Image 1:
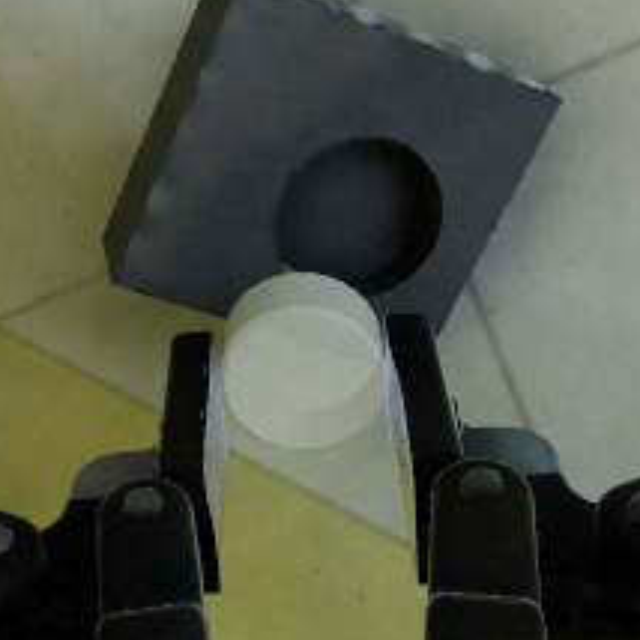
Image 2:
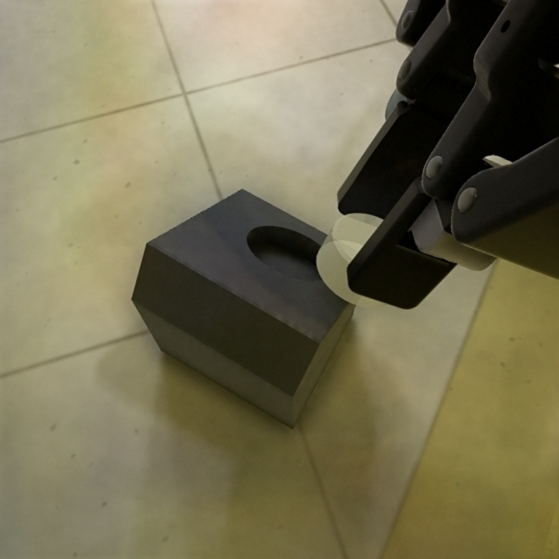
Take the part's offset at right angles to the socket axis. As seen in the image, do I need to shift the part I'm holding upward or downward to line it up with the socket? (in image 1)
upward

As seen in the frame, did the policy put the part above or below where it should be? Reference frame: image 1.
Below

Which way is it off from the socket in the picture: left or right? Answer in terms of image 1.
Left

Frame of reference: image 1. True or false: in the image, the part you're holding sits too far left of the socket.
True

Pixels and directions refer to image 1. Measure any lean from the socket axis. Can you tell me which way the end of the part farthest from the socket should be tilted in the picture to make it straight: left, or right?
Right

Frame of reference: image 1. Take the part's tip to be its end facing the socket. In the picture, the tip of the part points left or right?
right

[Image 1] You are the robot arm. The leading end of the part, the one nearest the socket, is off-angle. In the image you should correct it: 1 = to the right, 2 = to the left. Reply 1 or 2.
2
